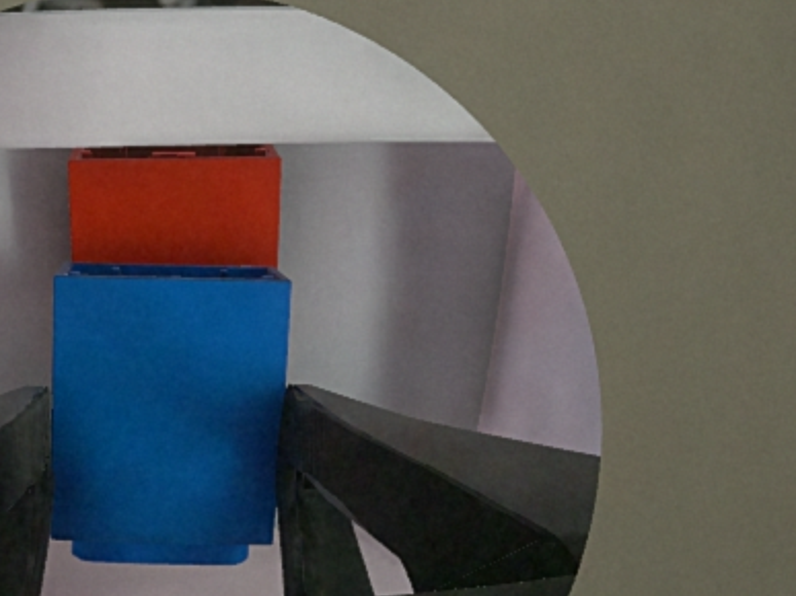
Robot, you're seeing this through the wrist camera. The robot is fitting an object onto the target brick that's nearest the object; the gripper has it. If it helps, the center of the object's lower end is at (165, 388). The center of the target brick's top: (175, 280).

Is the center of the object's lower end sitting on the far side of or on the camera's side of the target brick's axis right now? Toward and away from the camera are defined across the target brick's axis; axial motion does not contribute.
far side

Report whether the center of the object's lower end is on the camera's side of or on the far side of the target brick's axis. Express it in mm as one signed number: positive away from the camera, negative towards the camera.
+15.0
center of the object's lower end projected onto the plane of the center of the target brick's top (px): (165, 367)
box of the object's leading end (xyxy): [60, 261, 274, 504]

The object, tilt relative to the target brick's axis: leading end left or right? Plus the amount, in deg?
1° left

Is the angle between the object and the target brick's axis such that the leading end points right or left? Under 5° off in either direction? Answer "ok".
ok

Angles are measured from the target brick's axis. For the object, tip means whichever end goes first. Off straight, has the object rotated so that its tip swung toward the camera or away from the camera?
Away from the camera

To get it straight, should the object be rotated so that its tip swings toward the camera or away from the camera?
Toward the camera

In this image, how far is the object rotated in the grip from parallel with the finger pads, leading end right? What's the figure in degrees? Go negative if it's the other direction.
0
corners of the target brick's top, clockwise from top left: (66, 159), (283, 157), (272, 389), (75, 390)
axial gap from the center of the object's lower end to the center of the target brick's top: 6.8 mm

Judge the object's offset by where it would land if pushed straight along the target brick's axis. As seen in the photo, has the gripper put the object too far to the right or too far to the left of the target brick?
It has put it too far to the left.

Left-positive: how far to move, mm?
-2.3 mm
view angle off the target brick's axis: 22°

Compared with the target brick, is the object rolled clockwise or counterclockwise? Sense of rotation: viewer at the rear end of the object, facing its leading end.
clockwise

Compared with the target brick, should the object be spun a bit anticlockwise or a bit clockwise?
anticlockwise

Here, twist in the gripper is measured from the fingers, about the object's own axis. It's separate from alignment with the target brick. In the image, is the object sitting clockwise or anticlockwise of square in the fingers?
clockwise

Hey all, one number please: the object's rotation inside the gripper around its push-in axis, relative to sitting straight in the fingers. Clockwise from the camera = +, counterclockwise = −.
2°
